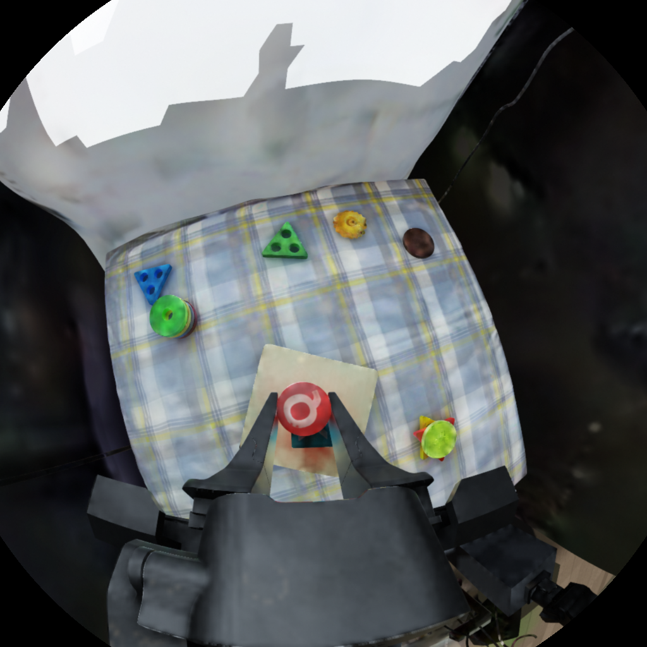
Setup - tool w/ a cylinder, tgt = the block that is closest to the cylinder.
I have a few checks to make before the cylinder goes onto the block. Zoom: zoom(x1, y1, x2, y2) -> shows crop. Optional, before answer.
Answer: zoom(230, 310, 390, 470)
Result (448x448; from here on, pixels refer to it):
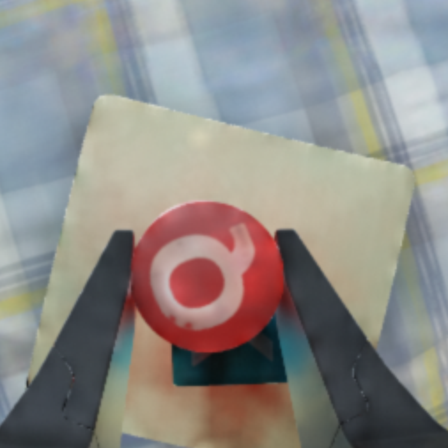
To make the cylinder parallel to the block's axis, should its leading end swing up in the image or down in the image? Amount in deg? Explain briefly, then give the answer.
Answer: Leading end at (202, 264)
20 mm back along its center line: (205, 273)
If it were straight, that would be at (205, 274)
The difference has a component of 0.8 px up in the image
At about 4.74 px/mm, that's 0.8 / 4.74 = 0.2 mm
Its rear end leans asin(0.2 / 20) = 1° that way, so its leading end points down in the image
Answer: up, 1°
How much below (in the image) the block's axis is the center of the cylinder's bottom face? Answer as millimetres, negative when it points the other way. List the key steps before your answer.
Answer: Leading end at (202, 264), block at (232, 328)
Gap along the axis ≈ 2.1 mm
Pushed straight on, it lands at (202, 263)
Its miss has a component of 64.5 px up in the image
Scale that way ≈ 4.11 px/mm
Offset = 64.5 / 4.11 = 15.7 mm
Answer: -15.7
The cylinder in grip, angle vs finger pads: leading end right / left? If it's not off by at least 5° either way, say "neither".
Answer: neither
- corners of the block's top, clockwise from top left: (169, 268), (292, 265), (293, 383), (172, 387)
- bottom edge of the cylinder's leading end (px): (202, 328)
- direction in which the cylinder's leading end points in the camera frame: [-0.11, 0.21, 0.97]
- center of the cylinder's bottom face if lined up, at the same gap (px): (232, 329)
